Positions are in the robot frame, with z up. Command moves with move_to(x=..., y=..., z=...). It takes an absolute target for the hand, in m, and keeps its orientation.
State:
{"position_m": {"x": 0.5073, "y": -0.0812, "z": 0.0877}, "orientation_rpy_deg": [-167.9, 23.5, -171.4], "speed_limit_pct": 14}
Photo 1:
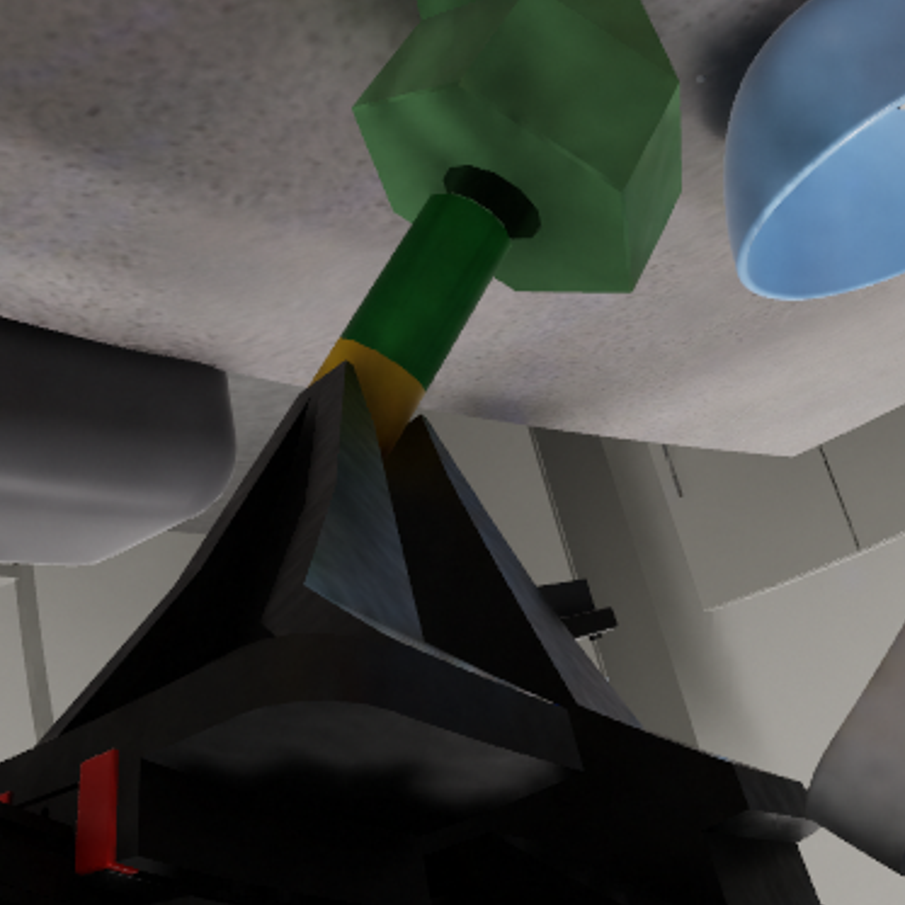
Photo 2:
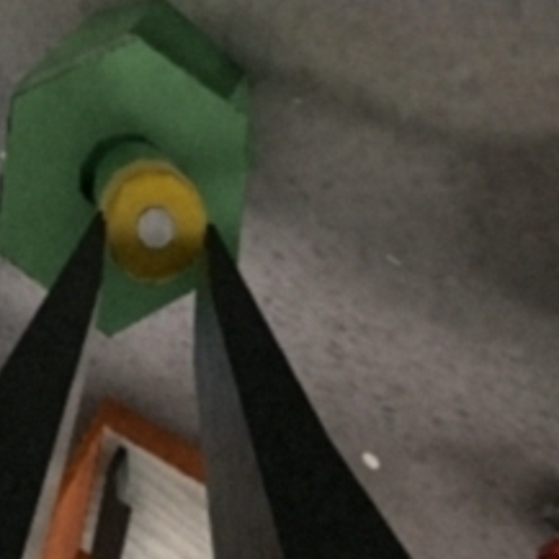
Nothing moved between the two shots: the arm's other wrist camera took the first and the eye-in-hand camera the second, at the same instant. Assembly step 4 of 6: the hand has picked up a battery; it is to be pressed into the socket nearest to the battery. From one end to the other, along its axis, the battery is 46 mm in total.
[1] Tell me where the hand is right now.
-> {"x": 0.5073, "y": -0.0812, "z": 0.0877}
